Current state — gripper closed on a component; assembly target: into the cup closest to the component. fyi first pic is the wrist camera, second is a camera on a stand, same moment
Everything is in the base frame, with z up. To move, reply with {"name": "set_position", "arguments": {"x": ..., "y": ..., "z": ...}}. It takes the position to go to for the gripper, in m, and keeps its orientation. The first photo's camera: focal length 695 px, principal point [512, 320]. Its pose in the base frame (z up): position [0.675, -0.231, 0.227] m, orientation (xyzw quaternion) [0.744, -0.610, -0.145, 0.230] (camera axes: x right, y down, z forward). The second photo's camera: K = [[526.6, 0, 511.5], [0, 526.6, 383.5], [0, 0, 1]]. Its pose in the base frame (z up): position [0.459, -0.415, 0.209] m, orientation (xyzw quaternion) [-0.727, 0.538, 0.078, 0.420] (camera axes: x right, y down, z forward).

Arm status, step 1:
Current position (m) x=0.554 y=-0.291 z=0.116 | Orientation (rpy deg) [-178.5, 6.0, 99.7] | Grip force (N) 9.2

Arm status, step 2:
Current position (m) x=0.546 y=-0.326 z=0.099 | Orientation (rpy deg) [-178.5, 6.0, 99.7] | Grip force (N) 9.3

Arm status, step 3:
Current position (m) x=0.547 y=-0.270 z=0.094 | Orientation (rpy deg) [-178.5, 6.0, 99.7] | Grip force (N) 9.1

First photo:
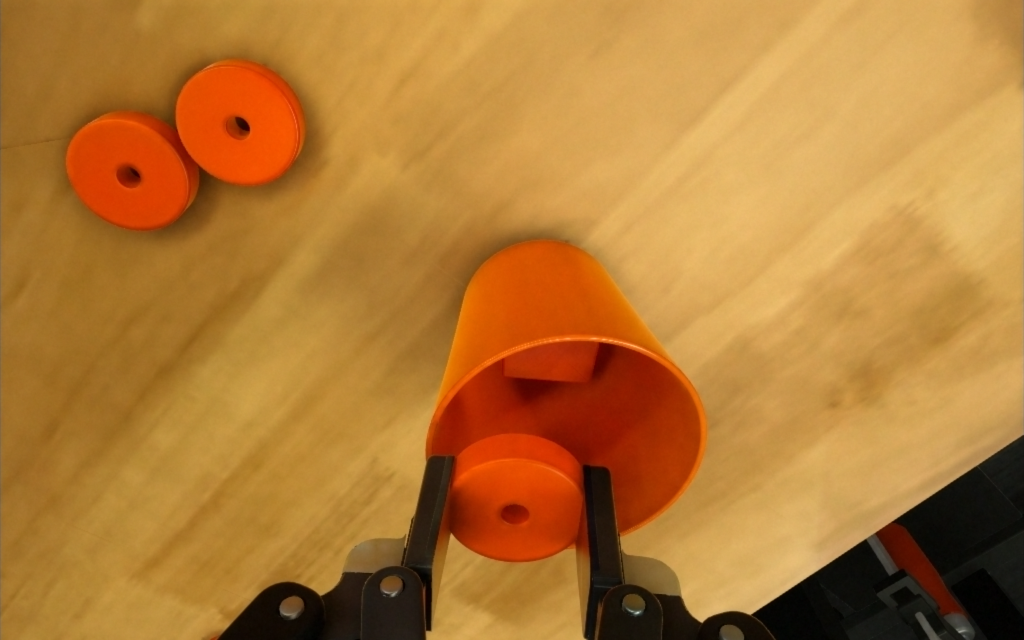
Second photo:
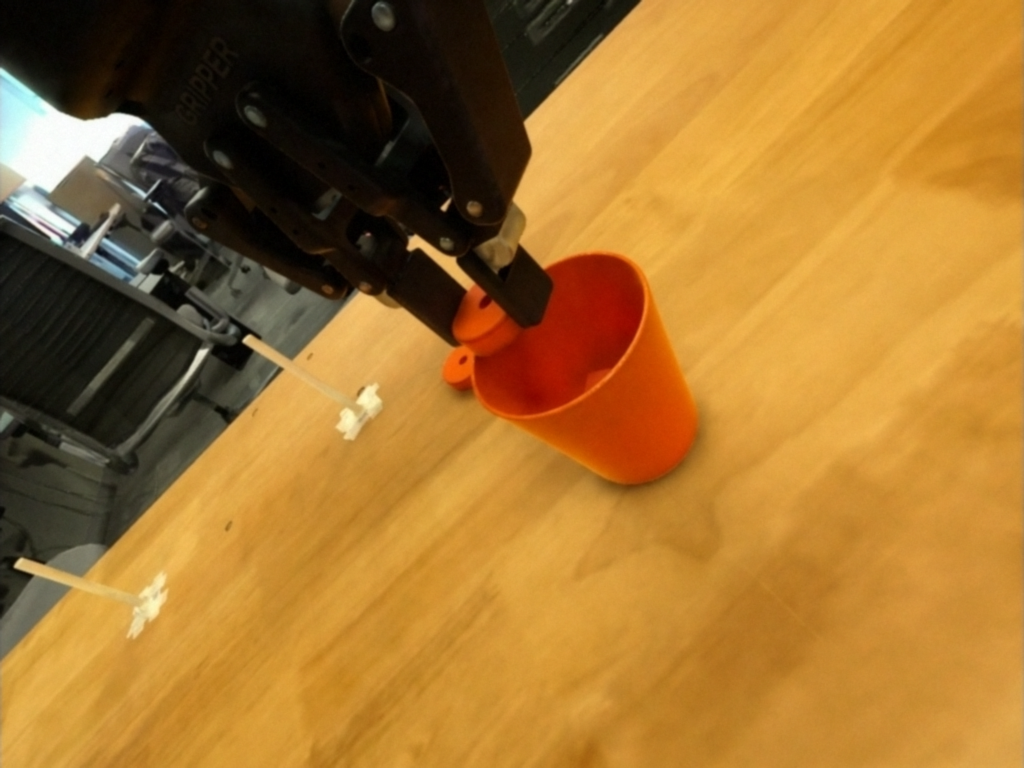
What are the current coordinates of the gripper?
x=0.547 y=-0.270 z=0.094

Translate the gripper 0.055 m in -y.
{"name": "set_position", "arguments": {"x": 0.547, "y": -0.325, "z": 0.094}}

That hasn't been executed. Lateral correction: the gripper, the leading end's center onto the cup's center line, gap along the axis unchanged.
{"name": "set_position", "arguments": {"x": 0.550, "y": -0.285, "z": 0.094}}

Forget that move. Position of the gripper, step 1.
x=0.554 y=-0.291 z=0.116

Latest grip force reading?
9.1 N
